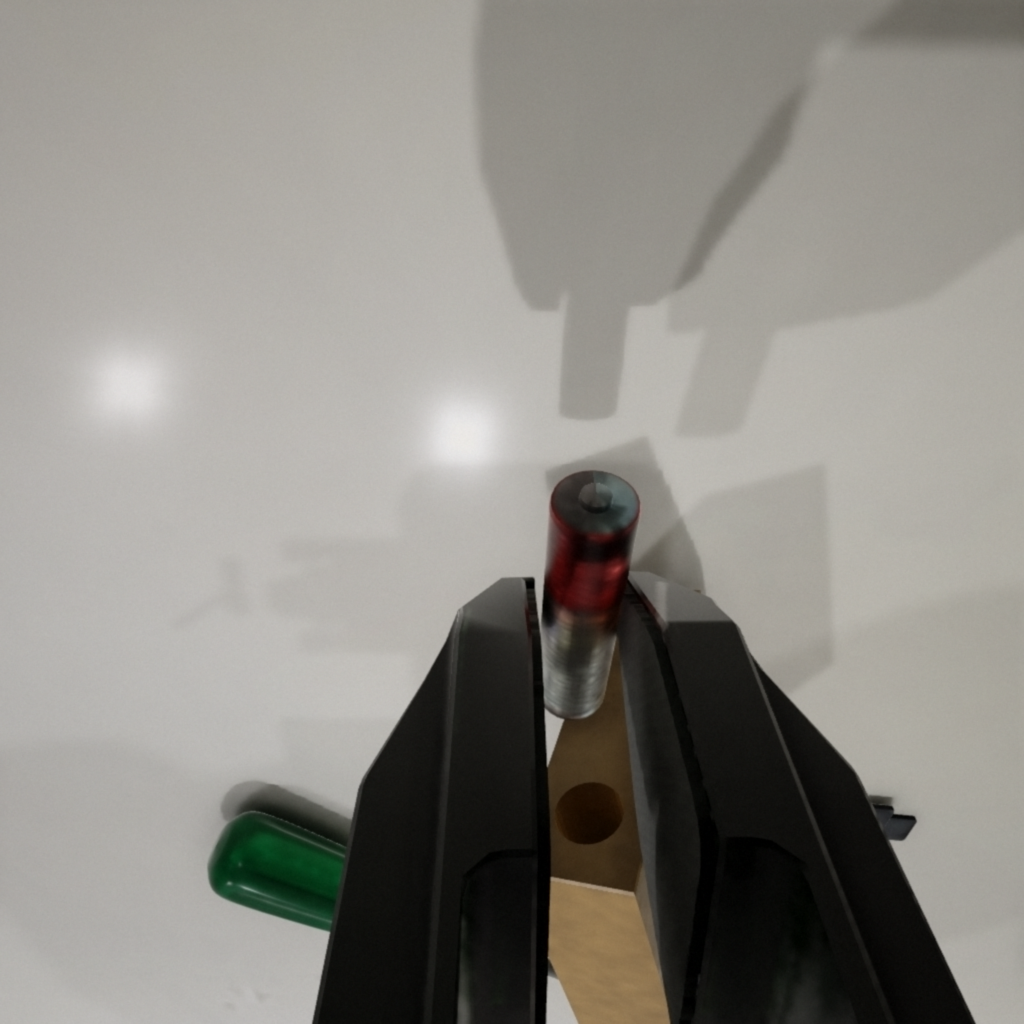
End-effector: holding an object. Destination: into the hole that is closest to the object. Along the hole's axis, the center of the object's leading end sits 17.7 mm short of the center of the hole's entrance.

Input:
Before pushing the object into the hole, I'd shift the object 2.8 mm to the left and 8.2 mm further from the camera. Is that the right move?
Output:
No. That move goes the wrong way. Tilt the object's rear end 12° to the left and 17° further from the camera, pivoting on its leading end. Move the object 2.8 mm to the left and 8.2 mm nearer to the camera. Then slide it straight in.
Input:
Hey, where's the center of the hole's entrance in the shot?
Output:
[588, 812]
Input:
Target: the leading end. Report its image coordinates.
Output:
[570, 691]
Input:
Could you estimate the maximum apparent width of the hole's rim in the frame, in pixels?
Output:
70
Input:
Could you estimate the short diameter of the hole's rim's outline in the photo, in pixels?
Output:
60
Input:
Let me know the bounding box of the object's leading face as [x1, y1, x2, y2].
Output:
[536, 661, 604, 723]
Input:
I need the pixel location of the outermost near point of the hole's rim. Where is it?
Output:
[598, 842]
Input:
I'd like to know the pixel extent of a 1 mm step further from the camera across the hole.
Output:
5.6
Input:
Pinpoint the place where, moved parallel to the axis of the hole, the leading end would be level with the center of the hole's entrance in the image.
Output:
[592, 765]
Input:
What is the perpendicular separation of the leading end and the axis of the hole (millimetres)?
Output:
8.7
